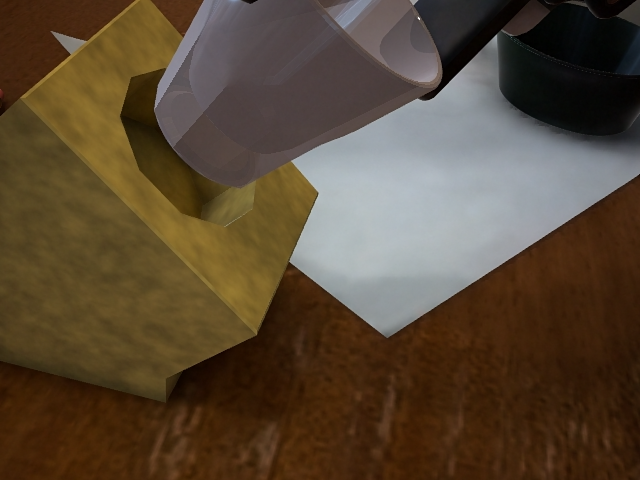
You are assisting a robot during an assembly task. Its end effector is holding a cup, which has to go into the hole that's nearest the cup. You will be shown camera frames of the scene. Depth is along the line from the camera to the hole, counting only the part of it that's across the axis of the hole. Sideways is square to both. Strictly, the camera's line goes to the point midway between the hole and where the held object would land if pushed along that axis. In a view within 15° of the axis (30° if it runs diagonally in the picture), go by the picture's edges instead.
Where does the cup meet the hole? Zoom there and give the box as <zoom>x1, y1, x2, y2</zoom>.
<zoom>50, 0, 430, 380</zoom>
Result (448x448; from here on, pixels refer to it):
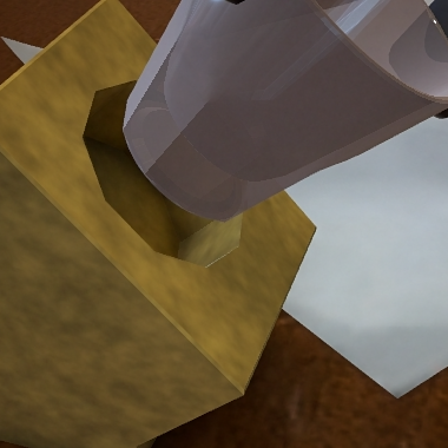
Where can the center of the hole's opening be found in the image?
(170, 171)
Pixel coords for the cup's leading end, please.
(185, 159)
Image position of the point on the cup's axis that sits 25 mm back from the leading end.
(257, 89)
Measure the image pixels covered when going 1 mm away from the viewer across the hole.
2.6
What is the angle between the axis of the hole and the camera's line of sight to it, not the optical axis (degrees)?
53
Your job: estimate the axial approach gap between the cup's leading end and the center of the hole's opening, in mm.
5.6
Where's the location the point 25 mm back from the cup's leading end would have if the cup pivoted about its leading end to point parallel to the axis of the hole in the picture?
(263, 103)
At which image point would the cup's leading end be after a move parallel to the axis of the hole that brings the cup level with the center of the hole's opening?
(169, 170)
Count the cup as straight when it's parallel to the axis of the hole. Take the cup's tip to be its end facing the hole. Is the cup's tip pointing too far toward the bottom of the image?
Yes
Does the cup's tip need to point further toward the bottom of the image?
No
